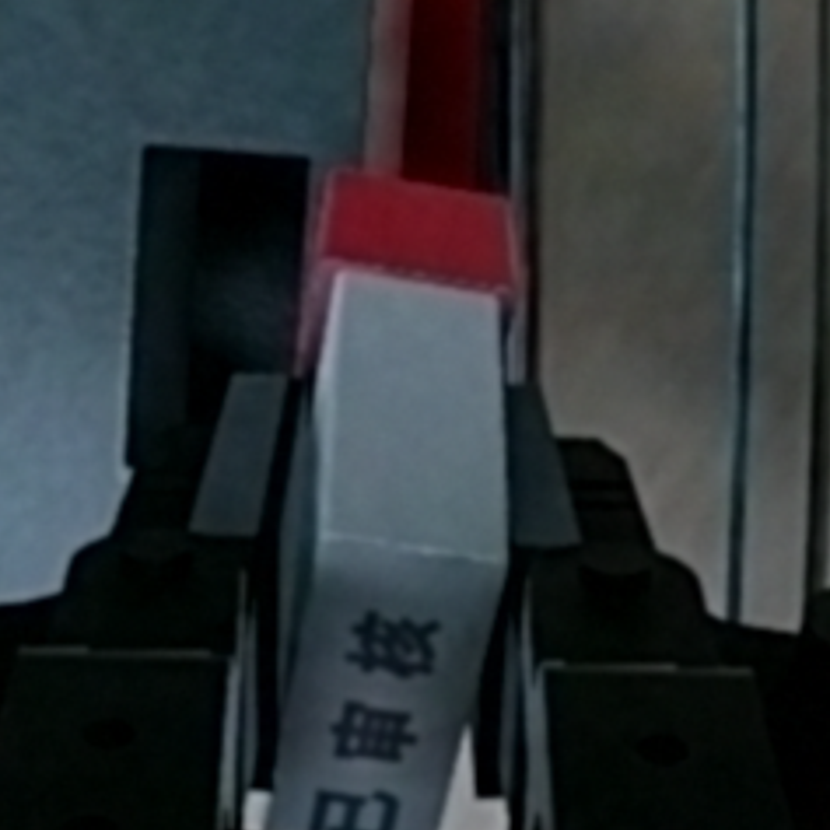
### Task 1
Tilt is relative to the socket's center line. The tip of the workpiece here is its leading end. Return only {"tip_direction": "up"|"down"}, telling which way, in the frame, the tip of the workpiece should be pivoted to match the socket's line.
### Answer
{"tip_direction": "down"}
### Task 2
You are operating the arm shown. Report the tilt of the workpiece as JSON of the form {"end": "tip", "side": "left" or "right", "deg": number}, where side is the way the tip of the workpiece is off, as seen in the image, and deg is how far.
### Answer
{"end": "tip", "side": "left", "deg": 3}
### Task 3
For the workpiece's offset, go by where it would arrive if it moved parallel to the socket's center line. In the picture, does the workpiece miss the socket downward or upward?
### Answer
It misses downward in the picture.
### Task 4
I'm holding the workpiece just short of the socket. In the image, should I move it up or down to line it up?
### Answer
up
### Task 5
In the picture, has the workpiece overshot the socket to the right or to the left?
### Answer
It has overshot to the right.
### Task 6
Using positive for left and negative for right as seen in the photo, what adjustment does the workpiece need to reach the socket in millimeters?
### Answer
+21.4 mm
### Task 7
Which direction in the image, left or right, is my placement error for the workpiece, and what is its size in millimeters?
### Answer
Right, 21.4 mm
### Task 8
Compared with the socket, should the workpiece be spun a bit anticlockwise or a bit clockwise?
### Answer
anticlockwise
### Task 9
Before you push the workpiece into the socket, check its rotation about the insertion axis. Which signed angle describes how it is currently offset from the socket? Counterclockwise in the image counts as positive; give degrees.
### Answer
-7°
